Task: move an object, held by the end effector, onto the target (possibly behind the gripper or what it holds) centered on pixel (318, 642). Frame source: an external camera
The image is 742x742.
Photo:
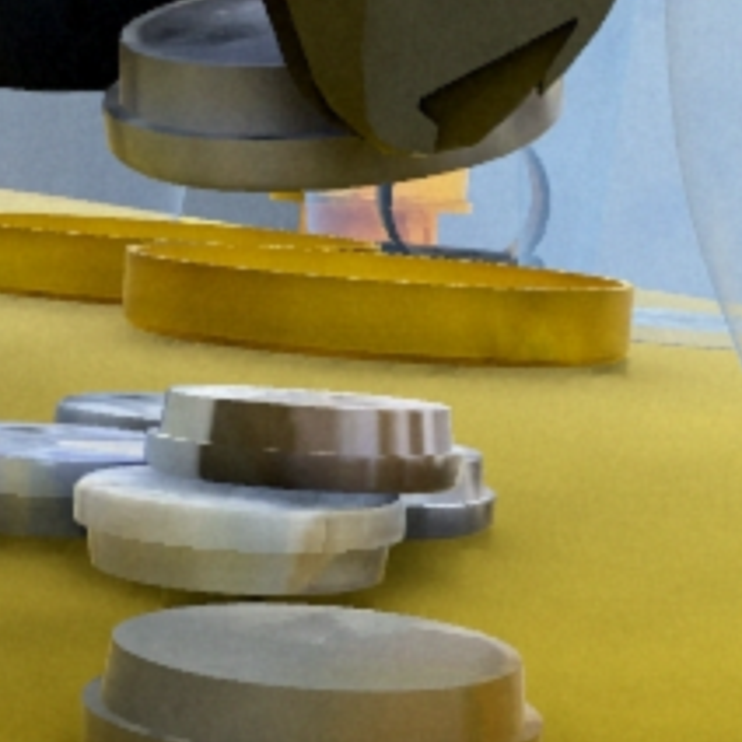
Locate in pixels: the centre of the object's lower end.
(338, 130)

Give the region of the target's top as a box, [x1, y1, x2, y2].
[110, 603, 523, 688]

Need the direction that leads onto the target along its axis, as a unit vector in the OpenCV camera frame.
[-0.08, 0.98, 0.17]

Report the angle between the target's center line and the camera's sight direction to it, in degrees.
78.6

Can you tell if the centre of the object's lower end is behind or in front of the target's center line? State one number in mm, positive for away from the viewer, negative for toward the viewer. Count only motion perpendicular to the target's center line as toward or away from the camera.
7.1

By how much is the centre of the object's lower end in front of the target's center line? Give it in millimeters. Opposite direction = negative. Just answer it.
-7.1

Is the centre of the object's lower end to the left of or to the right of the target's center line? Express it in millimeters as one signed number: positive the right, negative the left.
-0.6

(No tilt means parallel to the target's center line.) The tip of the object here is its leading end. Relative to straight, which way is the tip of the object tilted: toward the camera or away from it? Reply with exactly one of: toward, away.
away

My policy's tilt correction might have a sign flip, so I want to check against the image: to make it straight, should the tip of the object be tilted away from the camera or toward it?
The tip should be tilted toward the camera.

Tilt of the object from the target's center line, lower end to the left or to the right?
Right

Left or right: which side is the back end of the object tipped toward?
Left
